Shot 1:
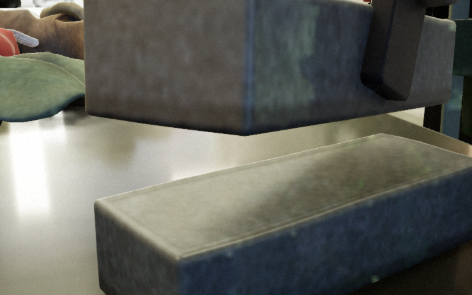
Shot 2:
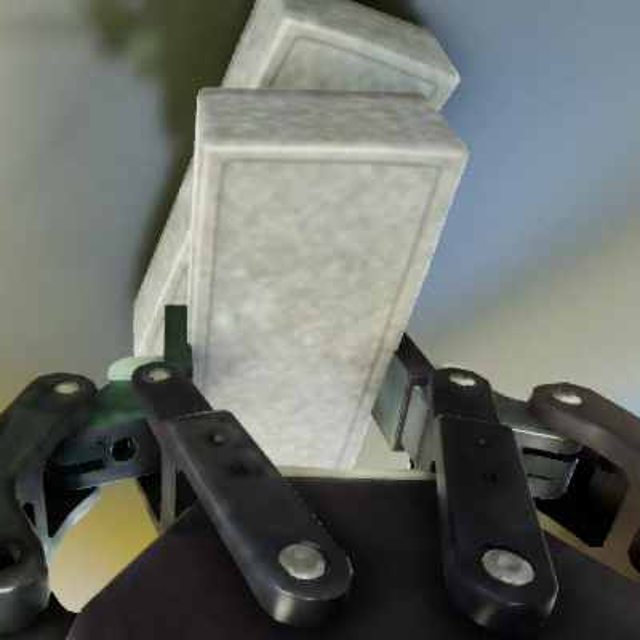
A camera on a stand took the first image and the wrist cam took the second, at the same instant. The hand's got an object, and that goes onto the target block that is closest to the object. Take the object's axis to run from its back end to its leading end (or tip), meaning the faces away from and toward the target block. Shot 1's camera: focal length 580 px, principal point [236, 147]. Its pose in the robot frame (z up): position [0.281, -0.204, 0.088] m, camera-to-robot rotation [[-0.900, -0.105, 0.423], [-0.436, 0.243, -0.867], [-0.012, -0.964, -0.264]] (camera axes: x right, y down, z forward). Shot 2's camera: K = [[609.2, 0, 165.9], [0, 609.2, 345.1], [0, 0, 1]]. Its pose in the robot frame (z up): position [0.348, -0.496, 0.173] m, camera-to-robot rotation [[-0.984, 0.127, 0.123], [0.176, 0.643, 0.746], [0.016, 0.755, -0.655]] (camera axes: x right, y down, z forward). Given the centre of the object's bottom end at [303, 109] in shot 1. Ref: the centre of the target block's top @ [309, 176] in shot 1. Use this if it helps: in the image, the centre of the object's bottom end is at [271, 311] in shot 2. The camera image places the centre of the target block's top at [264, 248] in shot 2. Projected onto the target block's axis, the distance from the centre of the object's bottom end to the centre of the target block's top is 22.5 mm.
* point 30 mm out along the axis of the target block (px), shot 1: [311, 82]
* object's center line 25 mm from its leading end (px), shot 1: [307, 24]
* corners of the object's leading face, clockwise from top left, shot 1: [82, 117], [330, 95], [451, 104], [246, 139]
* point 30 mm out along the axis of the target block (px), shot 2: [277, 320]
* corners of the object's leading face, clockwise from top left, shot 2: [198, 83], [426, 89], [316, 449], [178, 446]
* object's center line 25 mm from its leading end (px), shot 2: [282, 374]
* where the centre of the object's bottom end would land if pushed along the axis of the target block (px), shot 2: [262, 259]
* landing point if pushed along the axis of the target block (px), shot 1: [302, 180]
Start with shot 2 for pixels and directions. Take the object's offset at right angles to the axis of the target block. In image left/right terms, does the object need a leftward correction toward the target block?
No
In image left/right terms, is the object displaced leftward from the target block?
Yes
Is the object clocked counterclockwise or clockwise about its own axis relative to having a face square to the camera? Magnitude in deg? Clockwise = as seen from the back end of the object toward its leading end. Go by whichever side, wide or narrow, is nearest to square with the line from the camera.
clockwise, 15°
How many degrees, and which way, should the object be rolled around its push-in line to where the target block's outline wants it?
17° clockwise.
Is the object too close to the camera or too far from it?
Too far
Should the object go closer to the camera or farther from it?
Closer
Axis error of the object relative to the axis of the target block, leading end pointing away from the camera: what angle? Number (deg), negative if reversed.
6
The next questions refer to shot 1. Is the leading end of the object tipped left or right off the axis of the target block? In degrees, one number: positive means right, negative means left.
-1
